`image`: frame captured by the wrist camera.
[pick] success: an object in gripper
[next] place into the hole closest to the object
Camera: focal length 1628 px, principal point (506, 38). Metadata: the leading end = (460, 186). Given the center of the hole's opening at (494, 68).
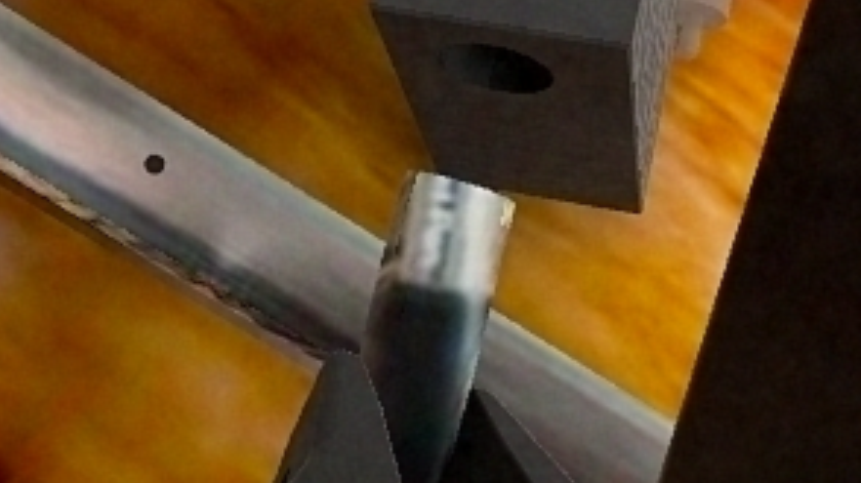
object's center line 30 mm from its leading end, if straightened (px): (400, 443)
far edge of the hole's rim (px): (489, 89)
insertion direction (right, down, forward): [0.21, -0.90, 0.38]
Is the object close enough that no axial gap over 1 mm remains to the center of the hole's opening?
no
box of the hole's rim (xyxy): [435, 42, 554, 93]
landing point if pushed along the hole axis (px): (486, 74)
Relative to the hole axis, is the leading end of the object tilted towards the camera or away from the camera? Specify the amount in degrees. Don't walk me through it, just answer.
towards, 10°
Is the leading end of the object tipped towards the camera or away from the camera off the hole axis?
towards
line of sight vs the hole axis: 69°
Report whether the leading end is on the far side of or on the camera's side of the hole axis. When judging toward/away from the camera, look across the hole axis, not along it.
far side
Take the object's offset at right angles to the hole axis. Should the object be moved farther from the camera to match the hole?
No
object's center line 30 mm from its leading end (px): (393, 444)
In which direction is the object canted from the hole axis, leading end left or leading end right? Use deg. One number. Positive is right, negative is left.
1
